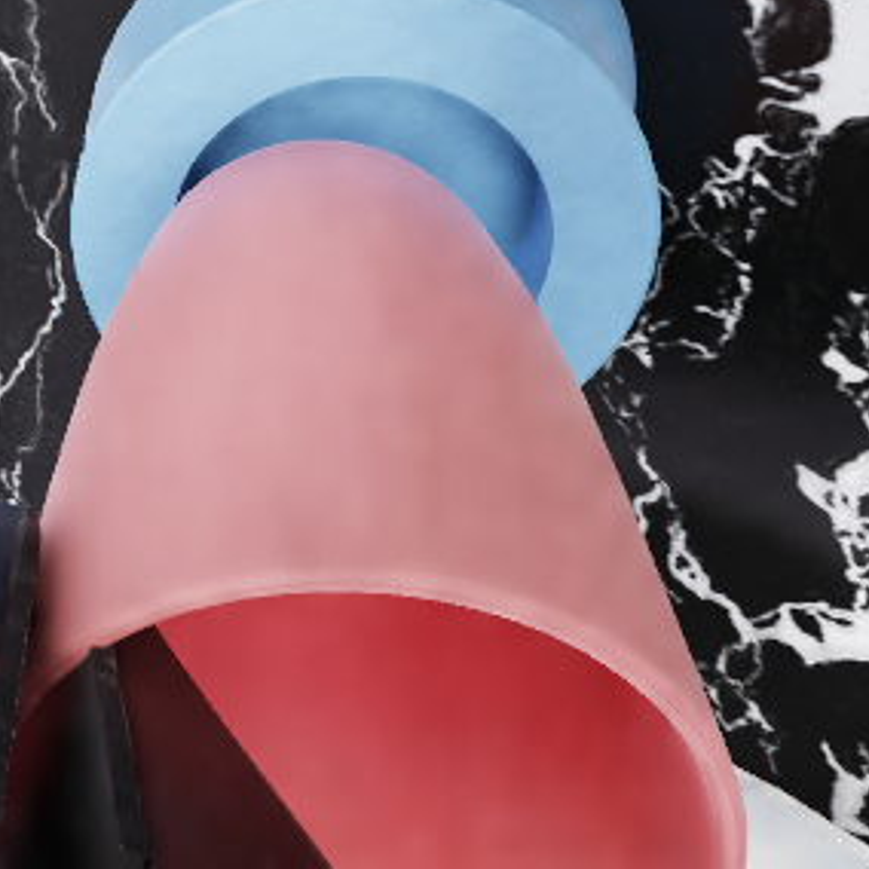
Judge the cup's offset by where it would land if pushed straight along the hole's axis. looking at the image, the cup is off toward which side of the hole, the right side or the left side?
the left side
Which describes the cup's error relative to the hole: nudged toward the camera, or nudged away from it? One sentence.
It's nudged away from the camera.
